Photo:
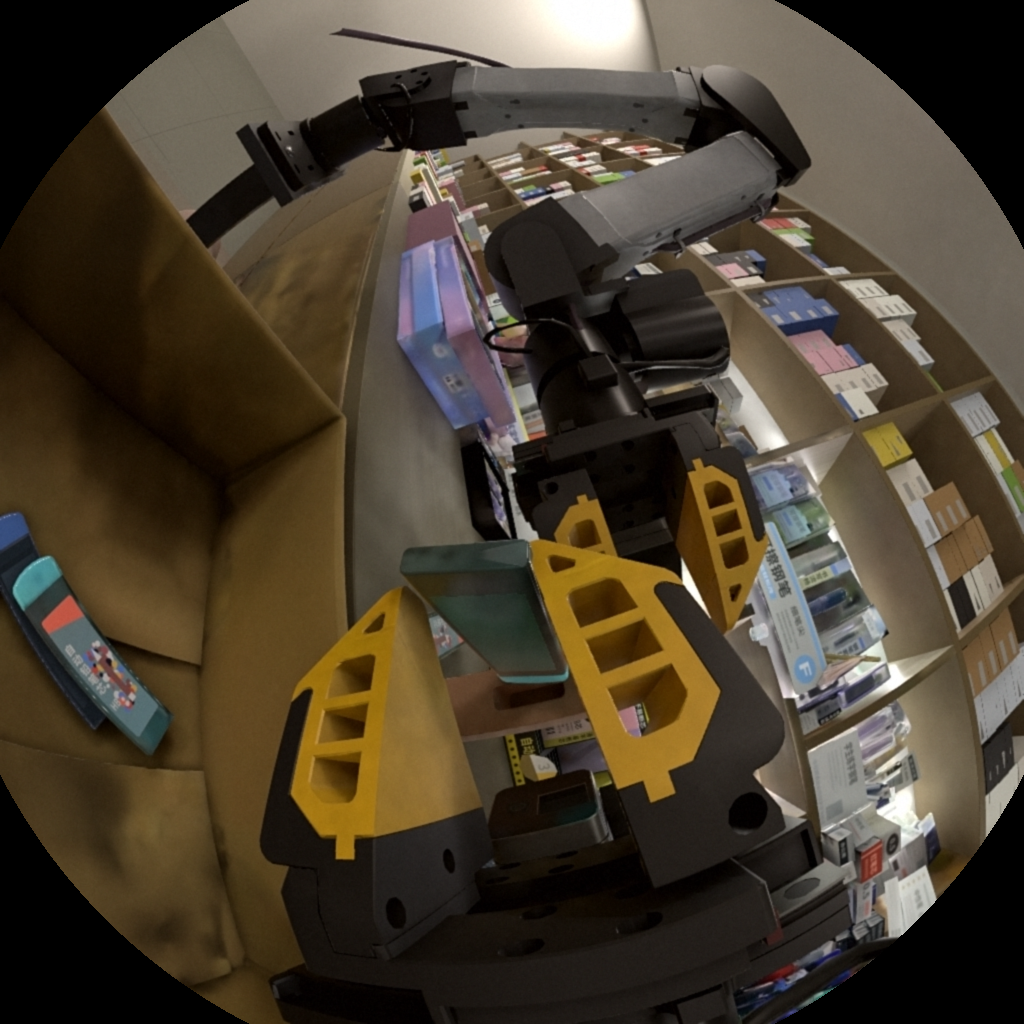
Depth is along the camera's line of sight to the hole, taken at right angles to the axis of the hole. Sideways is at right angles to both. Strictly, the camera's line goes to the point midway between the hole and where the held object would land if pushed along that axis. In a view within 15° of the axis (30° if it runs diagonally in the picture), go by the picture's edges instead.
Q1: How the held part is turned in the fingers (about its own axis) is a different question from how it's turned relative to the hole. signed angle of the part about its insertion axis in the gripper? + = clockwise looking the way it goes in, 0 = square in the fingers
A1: +16°
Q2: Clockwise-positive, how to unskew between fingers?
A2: -16°
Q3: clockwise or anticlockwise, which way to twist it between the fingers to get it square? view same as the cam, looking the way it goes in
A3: anticlockwise
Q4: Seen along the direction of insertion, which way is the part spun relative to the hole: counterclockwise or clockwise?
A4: It's spun clockwise.
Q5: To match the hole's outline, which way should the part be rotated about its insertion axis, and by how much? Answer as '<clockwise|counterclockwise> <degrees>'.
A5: counterclockwise 11
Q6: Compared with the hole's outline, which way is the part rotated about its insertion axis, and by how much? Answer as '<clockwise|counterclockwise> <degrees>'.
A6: clockwise 11
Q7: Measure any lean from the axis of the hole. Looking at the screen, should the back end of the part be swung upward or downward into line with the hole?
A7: downward
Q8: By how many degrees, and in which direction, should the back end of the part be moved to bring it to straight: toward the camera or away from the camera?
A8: 3°, away from the camera
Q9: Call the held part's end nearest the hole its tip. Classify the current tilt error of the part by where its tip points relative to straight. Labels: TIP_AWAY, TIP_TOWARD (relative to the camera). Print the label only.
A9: TIP_AWAY
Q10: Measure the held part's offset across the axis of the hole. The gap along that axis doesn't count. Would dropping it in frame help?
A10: Yes
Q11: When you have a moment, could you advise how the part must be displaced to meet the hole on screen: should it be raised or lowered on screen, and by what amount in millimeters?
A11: Lowered, 9.2 mm
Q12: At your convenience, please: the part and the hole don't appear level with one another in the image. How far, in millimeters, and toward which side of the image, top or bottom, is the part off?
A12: Toward the top, 9.2 mm
